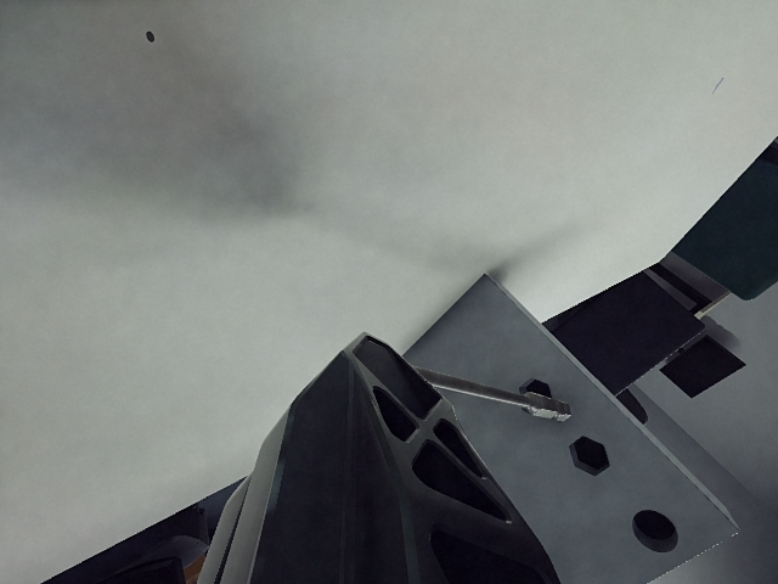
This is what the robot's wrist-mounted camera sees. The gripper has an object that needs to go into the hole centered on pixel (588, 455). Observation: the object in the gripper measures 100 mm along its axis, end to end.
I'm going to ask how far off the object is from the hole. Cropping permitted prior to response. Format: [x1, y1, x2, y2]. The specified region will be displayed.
[460, 300, 670, 510]
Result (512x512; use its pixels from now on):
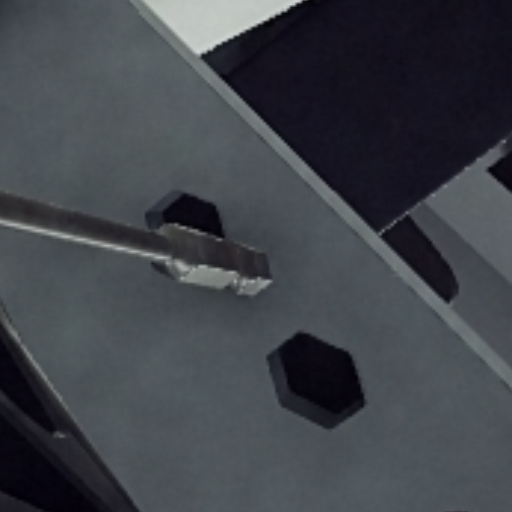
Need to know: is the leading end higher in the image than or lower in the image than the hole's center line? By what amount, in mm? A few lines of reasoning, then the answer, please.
Leading end at (249, 270), hole at (314, 380)
Gap along the axis ≈ 11.7 mm
Pushed straight in, it lands at (262, 264)
Its miss has a component of 113.2 px up in the image
Scale that way ≈ 7.06 px/mm
Offset = 113.2 / 7.06 = 16.0 mm
=> 16.0 mm higher
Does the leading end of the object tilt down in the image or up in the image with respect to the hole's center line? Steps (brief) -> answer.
Leading end at (249, 270)
50 mm back along its center line: (72, 226)
If it were straight, that would be at (160, 308)
The difference has a component of 76.1 px up in the image
At about 10.15 px/mm, that's 76.1 / 10.15 = 7.5 mm
Its back end leans asin(7.5 / 50) = 9° that way, so its leading end points down in the image
=> Down
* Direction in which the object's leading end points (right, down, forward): [0.69, 0.31, 0.65]
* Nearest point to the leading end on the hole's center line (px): (304, 394)
